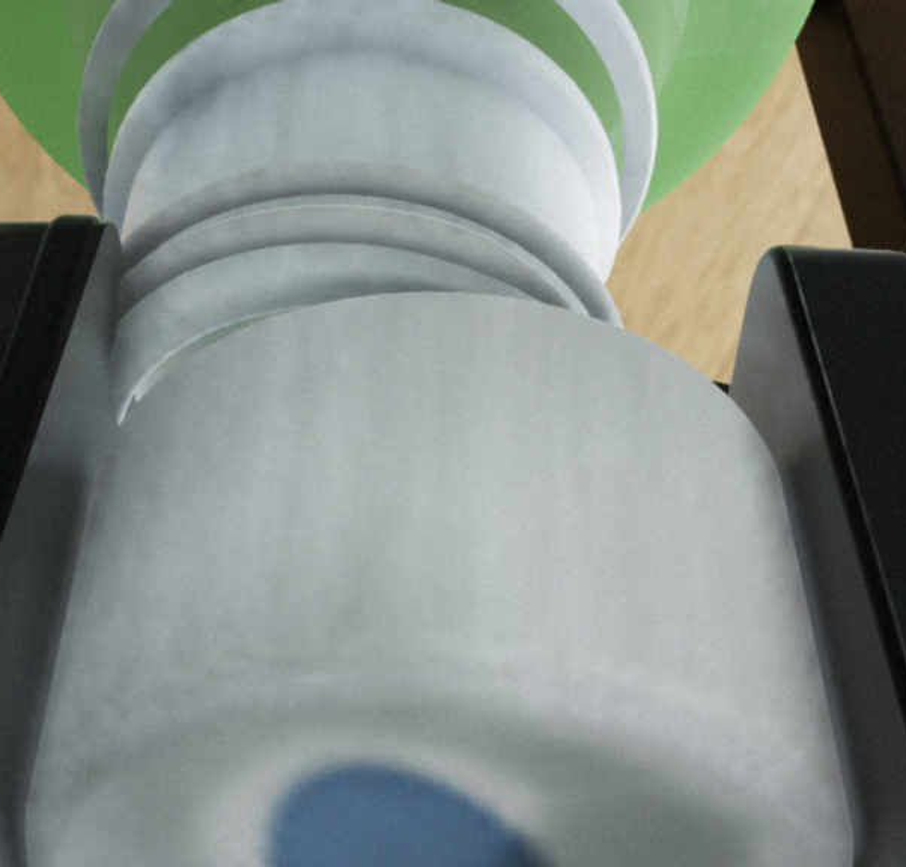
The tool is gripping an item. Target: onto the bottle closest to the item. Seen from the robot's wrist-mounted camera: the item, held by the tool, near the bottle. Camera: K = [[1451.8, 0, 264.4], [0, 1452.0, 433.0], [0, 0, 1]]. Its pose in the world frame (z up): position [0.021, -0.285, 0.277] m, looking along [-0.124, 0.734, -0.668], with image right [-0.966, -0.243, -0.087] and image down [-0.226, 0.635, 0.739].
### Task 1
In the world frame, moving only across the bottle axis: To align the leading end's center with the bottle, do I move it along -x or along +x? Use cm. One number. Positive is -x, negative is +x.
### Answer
-0.33
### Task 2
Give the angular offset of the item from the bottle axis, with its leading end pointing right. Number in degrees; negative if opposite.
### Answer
0
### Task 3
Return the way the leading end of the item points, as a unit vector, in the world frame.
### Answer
[-0.01, 0.05, -1.00]
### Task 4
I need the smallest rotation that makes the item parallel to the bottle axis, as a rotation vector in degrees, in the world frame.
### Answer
[-3, -1, 0]
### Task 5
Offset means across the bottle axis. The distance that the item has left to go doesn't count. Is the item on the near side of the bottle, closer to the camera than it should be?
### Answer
Yes
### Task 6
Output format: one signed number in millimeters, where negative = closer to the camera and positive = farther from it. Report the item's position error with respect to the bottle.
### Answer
-2.0
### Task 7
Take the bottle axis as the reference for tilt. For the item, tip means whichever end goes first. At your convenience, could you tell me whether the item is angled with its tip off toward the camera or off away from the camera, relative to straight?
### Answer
Away
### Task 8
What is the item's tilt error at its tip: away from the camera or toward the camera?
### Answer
The tip is off by 3° away from the camera.
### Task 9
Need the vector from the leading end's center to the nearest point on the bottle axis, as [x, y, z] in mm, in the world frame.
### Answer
[3.3, 3.1, 0.0]
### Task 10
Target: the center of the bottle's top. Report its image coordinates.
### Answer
(344, 480)
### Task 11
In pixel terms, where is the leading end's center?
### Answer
(429, 553)
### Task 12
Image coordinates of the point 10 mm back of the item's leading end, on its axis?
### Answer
(427, 749)
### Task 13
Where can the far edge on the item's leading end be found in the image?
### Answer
(415, 743)
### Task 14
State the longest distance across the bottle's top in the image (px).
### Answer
550 px
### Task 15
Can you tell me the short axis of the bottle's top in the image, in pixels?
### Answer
353 px
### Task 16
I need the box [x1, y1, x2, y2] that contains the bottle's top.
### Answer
[74, 277, 622, 635]
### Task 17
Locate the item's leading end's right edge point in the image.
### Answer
(779, 570)
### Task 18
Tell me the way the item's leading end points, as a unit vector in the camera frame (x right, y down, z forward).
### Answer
[0.09, -0.71, 0.70]
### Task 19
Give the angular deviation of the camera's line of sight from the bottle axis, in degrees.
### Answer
50°
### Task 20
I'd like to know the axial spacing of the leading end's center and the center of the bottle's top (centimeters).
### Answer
0.57 cm
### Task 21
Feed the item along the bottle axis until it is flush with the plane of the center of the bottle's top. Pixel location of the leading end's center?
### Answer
(430, 456)
